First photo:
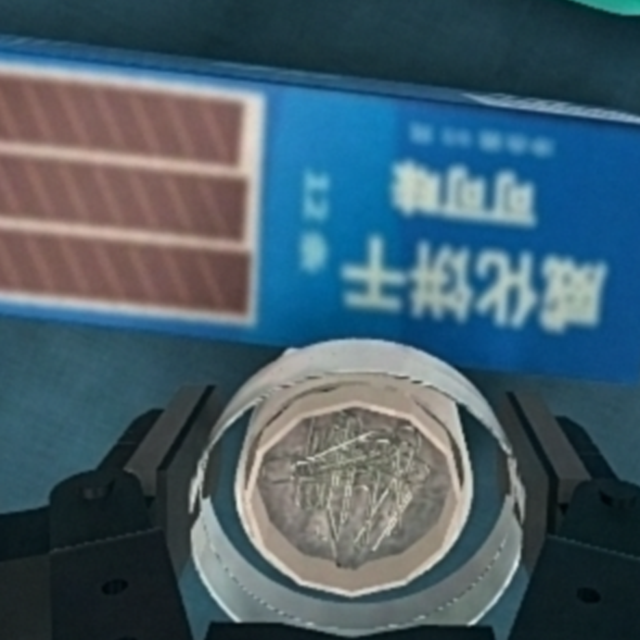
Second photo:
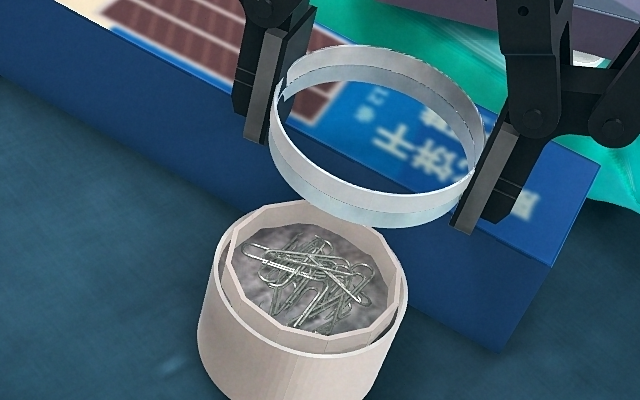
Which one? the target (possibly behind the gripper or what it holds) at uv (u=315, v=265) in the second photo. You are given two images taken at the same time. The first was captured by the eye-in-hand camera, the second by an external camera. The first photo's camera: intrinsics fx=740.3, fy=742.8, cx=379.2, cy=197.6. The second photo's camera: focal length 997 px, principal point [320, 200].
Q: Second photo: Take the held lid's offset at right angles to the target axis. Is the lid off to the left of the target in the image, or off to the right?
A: It's off to the right.
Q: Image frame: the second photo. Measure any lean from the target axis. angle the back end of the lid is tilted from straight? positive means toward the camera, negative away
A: +2°
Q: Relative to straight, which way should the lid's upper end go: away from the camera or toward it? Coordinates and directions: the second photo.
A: Its upper end should go away from the camera.
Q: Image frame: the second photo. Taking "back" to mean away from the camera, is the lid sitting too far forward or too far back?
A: too far back
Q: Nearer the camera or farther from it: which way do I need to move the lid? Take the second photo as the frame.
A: Nearer the camera.
